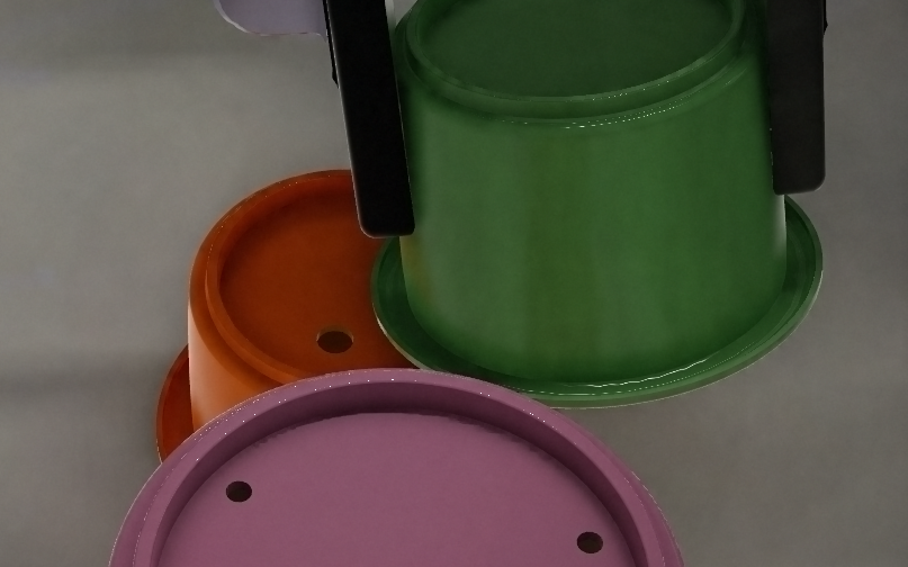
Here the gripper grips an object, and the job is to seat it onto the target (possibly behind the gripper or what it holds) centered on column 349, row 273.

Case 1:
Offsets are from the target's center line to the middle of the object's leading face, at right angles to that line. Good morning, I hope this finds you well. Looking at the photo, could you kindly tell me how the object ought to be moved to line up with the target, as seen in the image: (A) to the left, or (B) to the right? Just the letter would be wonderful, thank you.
A
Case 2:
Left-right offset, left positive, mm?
-30.7 mm
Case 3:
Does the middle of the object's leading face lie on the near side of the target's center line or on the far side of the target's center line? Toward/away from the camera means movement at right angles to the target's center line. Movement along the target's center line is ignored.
near side
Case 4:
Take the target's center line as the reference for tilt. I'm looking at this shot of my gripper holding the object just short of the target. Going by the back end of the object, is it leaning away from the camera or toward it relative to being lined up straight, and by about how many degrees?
Away from the camera, 14.9°
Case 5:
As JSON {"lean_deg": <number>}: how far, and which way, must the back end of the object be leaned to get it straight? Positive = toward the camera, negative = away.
{"lean_deg": 14.9}
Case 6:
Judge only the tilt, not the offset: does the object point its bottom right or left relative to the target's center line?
right
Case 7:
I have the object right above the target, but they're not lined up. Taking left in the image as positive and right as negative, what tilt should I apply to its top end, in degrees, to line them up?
-9.3°
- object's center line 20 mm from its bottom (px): (584, 140)
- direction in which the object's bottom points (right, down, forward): [0.12, 0.82, 0.55]
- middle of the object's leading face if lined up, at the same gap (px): (351, 214)
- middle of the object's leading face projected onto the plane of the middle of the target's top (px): (587, 338)
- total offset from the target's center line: 31.6 mm
